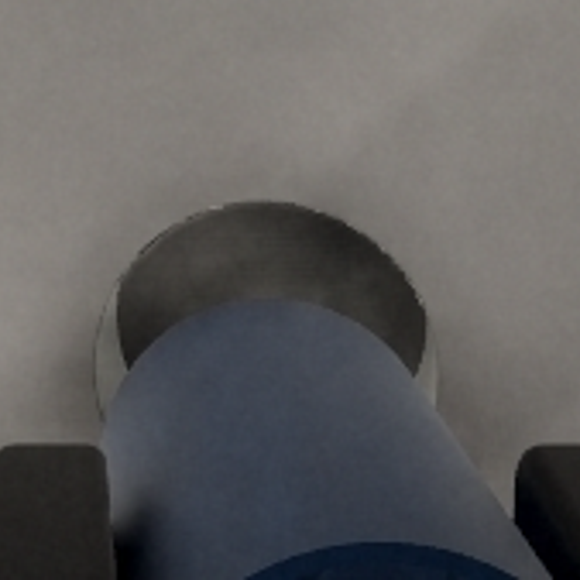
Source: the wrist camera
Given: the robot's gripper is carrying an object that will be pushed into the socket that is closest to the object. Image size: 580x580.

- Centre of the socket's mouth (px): (265, 372)
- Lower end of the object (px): (268, 465)
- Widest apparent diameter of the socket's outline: 346 px
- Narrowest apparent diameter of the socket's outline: 332 px
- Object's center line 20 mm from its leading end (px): (302, 566)
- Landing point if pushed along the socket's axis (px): (271, 441)

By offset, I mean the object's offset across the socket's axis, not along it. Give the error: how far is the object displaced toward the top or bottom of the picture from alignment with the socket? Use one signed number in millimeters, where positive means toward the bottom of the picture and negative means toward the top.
+3.4 mm

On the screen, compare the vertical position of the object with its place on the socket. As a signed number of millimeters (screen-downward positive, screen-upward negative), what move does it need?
-3.4 mm

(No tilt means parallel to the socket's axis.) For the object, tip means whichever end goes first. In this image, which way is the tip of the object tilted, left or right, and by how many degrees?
Left, 5.1 degrees

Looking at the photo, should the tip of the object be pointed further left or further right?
It should be pointed further right.

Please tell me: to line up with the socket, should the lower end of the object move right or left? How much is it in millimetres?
Left, 0.3 mm

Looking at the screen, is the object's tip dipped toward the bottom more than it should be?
Yes
